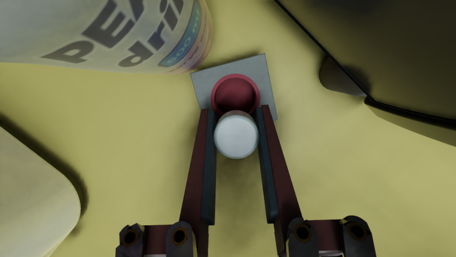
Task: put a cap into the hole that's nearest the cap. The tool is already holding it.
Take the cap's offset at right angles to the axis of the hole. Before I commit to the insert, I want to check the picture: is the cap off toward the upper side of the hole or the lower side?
It's off toward the lower side in the picture.
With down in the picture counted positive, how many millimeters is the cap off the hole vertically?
18.4 mm
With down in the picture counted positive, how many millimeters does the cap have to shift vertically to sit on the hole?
-18.4 mm
